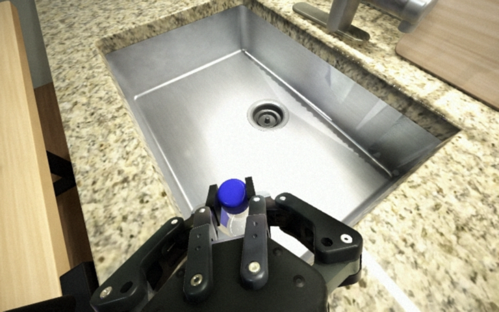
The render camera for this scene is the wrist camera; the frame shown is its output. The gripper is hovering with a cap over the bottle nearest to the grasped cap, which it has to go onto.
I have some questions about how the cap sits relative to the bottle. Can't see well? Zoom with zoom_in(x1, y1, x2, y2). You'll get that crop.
zoom_in(190, 160, 290, 260)
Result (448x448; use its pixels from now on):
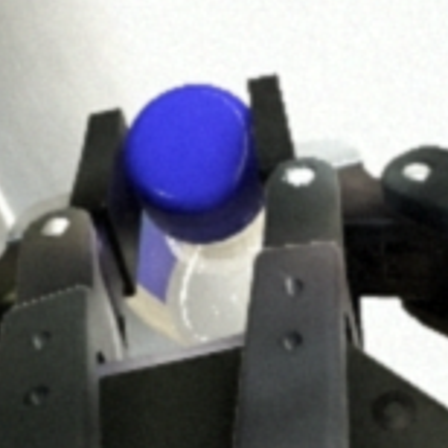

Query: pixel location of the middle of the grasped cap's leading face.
(206, 177)

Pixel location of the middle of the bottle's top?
(214, 193)

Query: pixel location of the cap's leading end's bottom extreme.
(201, 245)

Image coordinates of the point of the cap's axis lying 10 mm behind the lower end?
(198, 159)

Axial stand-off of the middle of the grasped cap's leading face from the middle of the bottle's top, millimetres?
Can't tell exactly when looking along the axis: about 8 to 30 mm. A side view would settle it.

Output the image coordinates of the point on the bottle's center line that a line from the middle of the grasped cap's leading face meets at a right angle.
(204, 167)

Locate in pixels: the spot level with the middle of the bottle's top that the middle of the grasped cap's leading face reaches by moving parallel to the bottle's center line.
(215, 202)

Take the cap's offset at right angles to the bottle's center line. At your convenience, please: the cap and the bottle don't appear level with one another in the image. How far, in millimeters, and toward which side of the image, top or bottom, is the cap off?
Toward the bottom, 2.2 mm

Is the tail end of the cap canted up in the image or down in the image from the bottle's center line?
Up

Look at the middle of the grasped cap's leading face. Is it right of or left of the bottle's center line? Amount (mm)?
0.5 mm right

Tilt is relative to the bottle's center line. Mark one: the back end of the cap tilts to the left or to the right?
left

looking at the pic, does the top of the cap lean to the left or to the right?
left
